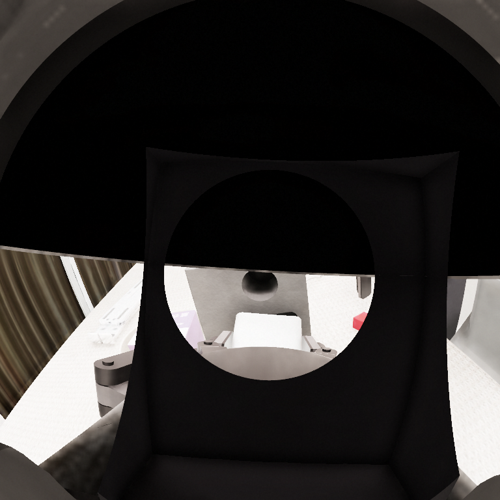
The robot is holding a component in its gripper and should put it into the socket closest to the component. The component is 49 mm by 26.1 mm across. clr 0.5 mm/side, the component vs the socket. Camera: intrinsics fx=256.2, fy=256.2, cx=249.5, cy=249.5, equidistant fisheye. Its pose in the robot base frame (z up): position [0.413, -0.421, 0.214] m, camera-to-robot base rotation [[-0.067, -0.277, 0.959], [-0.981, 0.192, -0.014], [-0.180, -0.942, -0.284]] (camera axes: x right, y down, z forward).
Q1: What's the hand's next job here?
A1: Swing the component's rear end 23.7 degrees towards the camera, pivoting on its leading end. Twist it 13.3 degrees counterclockwise, as seen from its rear end. Shift the component 9.6 mm away from the camera. Then guide it straight in.
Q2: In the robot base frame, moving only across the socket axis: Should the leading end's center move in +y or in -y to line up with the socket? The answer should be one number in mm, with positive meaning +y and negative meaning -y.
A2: 1.8
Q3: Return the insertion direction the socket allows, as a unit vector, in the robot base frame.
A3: [0.99, -0.16, 0.00]
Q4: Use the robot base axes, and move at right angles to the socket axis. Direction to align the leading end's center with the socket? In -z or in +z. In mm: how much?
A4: 9.4 mm -z
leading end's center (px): (268, 323)
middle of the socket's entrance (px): (267, 328)
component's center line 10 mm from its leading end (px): (267, 334)
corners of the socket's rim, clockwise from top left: (234, 318), (296, 310), (299, 338), (240, 344)
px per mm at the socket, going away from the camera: 1.0
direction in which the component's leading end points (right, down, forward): [0.10, -0.66, 0.75]
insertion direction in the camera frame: [0.09, -0.30, 0.95]
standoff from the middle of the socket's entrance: 6.2 mm
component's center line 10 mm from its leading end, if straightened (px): (267, 330)
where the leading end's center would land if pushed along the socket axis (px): (268, 319)
